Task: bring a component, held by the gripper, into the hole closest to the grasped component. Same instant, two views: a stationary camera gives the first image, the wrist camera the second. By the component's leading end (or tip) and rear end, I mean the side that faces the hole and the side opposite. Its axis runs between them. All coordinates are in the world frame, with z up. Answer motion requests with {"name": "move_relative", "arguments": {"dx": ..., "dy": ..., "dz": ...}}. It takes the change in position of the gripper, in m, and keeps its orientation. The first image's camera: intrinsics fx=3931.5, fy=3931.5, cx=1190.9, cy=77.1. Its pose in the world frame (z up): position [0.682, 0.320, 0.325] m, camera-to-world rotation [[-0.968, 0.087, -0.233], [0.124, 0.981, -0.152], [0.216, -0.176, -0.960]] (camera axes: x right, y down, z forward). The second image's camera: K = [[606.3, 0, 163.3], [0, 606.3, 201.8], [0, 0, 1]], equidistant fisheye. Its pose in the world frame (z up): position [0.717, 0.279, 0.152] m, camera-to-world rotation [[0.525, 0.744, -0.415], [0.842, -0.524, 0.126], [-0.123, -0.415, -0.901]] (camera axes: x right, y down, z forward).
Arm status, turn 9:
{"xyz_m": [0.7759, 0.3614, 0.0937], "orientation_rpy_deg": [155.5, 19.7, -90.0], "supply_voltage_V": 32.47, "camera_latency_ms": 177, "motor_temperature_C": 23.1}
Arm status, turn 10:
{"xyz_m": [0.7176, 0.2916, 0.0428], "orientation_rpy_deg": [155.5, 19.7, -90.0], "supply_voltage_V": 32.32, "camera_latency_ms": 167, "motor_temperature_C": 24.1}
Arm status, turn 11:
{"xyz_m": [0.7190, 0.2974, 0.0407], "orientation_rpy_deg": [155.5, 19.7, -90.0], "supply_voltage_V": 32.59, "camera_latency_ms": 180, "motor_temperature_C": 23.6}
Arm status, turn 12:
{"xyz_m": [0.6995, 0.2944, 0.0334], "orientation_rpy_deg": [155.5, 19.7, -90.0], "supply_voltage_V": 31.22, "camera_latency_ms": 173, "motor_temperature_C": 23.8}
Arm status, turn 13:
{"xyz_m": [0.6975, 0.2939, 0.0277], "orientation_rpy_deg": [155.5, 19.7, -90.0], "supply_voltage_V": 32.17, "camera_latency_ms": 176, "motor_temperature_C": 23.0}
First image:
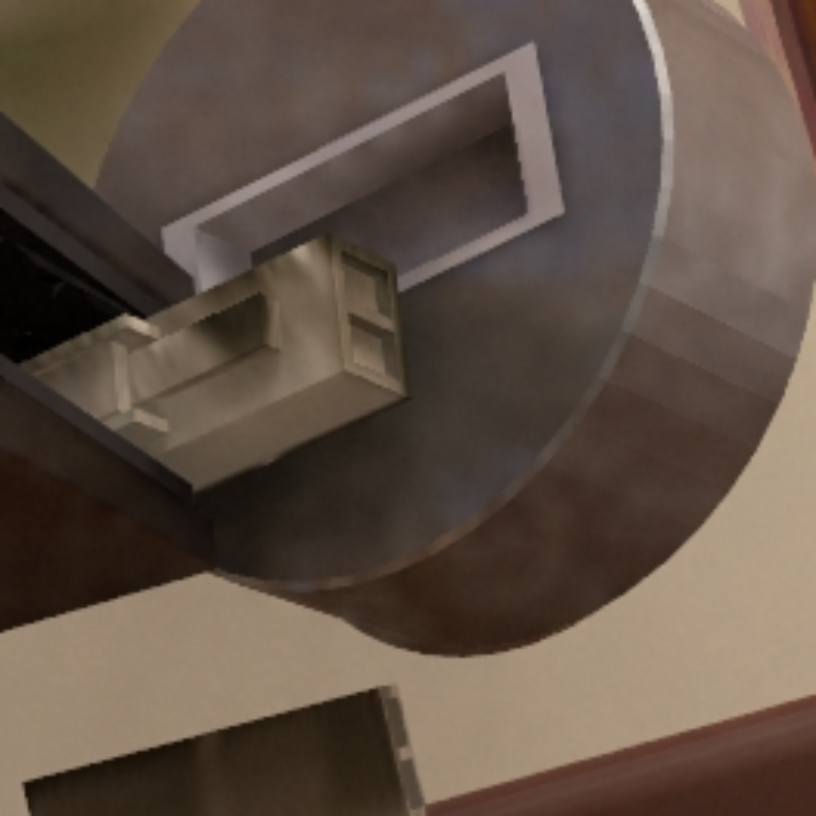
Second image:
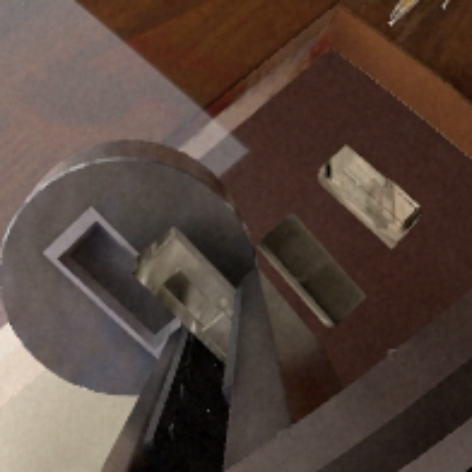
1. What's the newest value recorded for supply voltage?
32.17 V
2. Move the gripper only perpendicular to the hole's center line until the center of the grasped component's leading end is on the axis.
{"name": "move_relative", "arguments": {"dx": -0.0074, "dy": -0.0130, "dz": 0.0016}}
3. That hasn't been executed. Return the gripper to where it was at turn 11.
{"name": "move_relative", "arguments": {"dx": 0.0215, "dy": 0.0035, "dz": 0.0130}}
